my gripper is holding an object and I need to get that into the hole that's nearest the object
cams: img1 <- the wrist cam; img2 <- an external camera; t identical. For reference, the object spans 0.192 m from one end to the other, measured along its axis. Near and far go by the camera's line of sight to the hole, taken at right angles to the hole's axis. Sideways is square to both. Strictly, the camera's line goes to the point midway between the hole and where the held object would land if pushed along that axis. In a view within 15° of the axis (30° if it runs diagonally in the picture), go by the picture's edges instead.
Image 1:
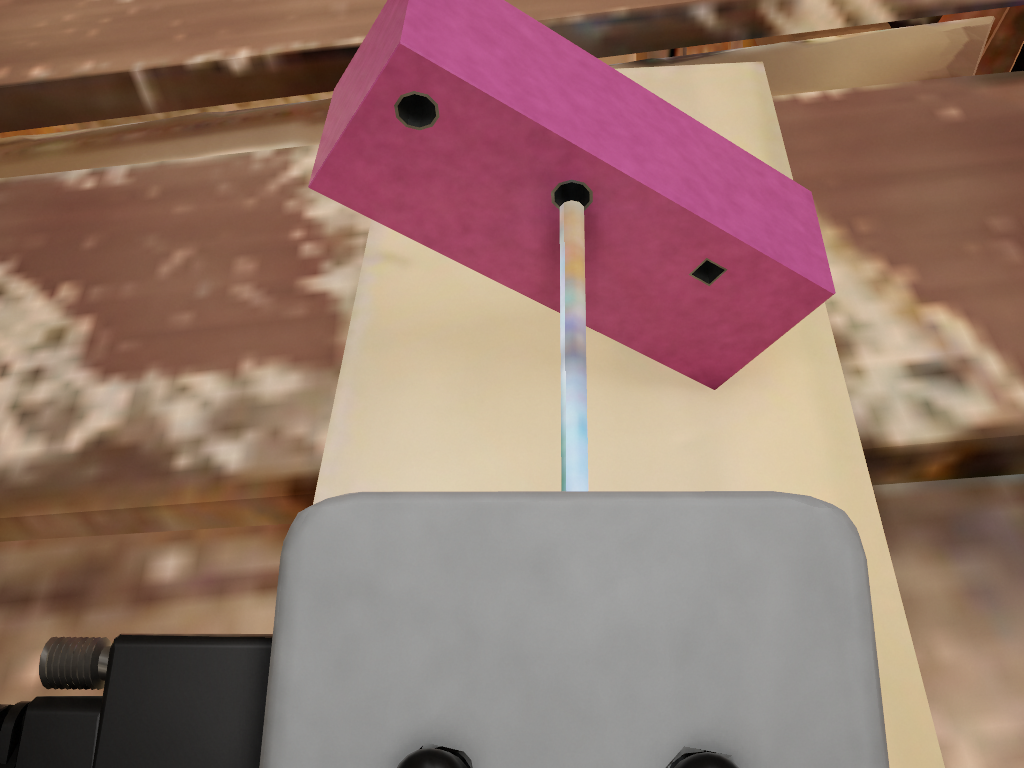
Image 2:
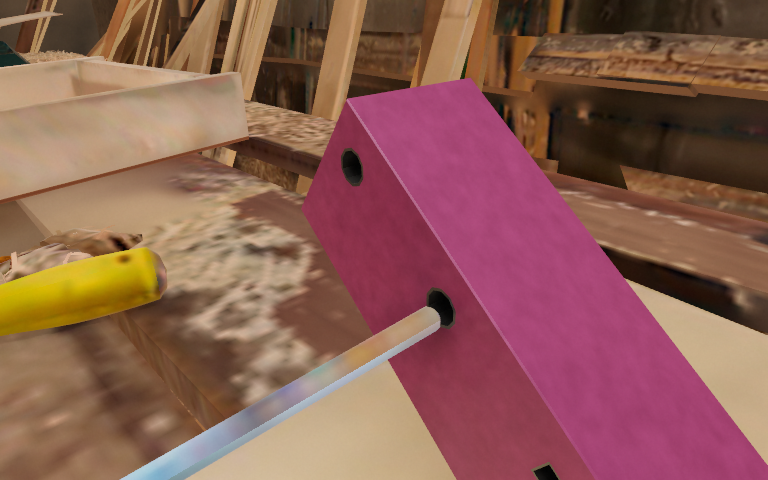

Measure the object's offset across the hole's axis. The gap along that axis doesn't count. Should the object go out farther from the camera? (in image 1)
No
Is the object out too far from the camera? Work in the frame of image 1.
Yes
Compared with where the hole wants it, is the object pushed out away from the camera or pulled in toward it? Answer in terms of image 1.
Pushed out
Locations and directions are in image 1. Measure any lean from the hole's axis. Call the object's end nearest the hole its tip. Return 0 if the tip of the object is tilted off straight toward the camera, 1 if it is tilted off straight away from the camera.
0
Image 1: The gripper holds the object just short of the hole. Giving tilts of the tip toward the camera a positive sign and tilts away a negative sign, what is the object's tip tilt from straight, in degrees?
+6°
